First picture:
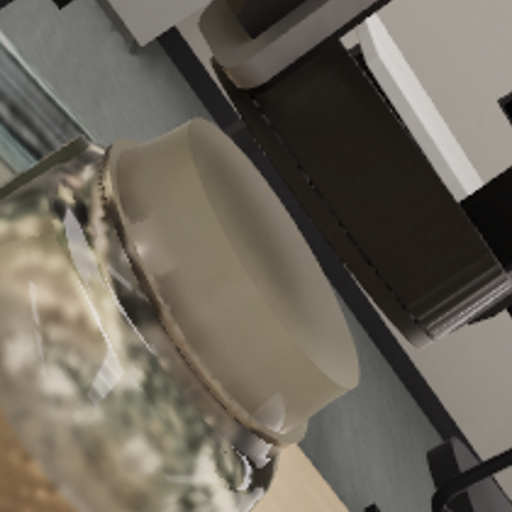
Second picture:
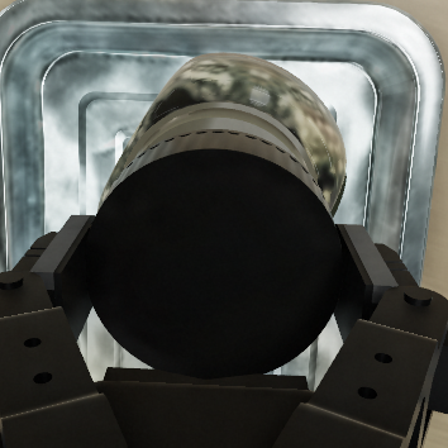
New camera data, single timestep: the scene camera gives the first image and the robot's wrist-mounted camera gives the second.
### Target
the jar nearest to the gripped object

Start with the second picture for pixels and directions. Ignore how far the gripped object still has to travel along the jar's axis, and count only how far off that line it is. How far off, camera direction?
5.6 mm too far from the camera.
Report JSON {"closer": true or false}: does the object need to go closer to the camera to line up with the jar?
{"closer": true}
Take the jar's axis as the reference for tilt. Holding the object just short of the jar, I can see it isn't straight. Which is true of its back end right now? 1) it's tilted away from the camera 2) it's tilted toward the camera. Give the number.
1
